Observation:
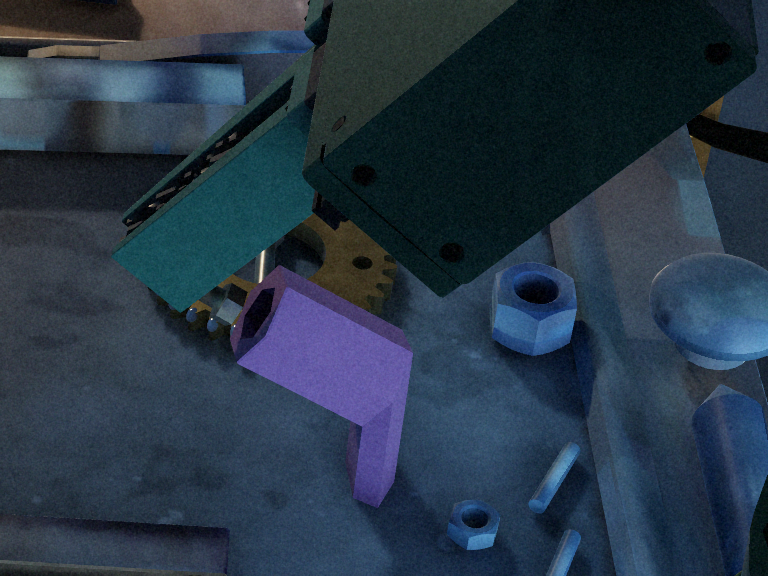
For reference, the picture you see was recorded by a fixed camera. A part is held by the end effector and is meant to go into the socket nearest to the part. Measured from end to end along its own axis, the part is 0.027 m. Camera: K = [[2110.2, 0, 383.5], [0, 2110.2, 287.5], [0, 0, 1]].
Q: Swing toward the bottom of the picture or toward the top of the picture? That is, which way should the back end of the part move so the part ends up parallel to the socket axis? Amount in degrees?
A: Down, 2°
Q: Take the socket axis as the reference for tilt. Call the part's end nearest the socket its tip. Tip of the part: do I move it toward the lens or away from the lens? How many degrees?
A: Away from the lens, 5°
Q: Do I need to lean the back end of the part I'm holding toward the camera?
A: Yes.
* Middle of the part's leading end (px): [236, 308]
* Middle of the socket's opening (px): [257, 313]
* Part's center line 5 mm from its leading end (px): [220, 299]
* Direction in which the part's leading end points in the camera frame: [0.83, 0.48, 0.29]
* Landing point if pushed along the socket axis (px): [252, 317]
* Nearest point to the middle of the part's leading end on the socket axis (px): [241, 305]
